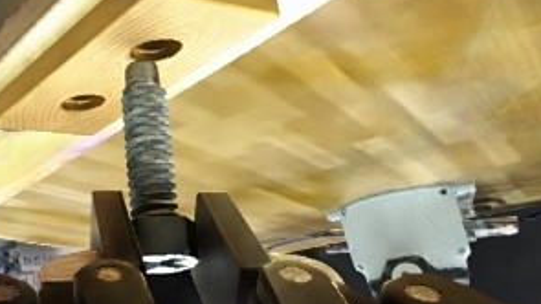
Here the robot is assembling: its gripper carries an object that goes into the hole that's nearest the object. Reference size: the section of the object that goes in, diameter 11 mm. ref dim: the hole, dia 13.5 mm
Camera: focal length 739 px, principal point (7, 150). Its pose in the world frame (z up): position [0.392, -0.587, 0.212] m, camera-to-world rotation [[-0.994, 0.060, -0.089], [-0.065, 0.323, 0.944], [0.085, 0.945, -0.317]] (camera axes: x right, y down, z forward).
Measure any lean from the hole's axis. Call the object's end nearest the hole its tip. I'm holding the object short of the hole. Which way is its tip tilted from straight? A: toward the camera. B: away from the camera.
B
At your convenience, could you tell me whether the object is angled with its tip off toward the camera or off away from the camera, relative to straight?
Away
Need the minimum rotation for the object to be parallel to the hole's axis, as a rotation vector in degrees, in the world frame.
[-2, -4, 0]
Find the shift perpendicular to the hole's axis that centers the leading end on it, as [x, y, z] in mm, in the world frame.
[-5.9, 4.0, 0.0]
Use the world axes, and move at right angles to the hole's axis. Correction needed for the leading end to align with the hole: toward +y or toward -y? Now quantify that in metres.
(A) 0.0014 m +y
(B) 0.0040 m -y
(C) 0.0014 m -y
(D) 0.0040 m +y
D
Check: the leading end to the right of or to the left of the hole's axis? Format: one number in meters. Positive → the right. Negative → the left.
-0.0044
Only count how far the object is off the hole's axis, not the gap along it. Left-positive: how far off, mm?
4.4 mm
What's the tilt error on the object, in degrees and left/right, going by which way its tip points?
3° right
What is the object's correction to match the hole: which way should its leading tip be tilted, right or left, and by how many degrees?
Left, 3 degrees
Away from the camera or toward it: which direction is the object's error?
Toward the camera.
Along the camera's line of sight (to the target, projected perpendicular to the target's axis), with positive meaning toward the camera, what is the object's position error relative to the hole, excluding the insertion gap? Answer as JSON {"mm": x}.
{"mm": 5.7}
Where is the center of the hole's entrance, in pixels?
(156, 51)
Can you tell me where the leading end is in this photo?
(141, 66)
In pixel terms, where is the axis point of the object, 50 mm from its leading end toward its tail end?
(158, 261)
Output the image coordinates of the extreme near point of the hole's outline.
(155, 40)
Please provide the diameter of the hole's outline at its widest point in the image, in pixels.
53 px
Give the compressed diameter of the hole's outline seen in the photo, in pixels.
22 px
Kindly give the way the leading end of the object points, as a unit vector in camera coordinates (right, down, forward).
[-0.02, -0.93, 0.36]
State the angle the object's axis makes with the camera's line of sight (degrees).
63°
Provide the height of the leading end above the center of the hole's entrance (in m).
0.0059 m
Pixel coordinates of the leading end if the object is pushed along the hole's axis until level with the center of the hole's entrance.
(137, 45)
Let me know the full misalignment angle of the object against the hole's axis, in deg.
5°
